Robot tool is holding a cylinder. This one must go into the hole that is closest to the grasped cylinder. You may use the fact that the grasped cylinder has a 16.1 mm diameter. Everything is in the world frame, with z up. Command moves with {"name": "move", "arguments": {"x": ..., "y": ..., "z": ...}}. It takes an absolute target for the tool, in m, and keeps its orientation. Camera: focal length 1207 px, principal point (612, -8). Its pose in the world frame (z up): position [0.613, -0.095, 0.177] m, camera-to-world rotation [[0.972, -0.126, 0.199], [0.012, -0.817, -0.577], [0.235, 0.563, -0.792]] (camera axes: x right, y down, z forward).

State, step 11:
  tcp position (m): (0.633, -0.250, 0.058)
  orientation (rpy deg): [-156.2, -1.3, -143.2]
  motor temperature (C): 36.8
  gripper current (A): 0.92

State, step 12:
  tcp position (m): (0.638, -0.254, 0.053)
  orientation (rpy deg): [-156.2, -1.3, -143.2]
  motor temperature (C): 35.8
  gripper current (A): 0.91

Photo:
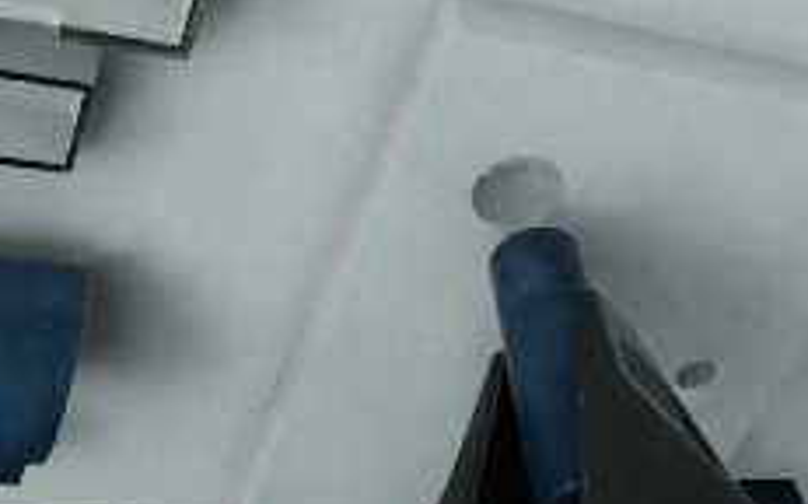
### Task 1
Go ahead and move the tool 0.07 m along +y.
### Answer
{"name": "move", "arguments": {"x": 0.638, "y": -0.184, "z": 0.053}}
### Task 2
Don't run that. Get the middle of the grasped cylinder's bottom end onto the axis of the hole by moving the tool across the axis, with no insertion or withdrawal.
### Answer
{"name": "move", "arguments": {"x": 0.638, "y": -0.252, "z": 0.053}}
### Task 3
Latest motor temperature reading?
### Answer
35.8 C
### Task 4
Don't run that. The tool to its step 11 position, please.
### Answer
{"name": "move", "arguments": {"x": 0.633, "y": -0.250, "z": 0.058}}
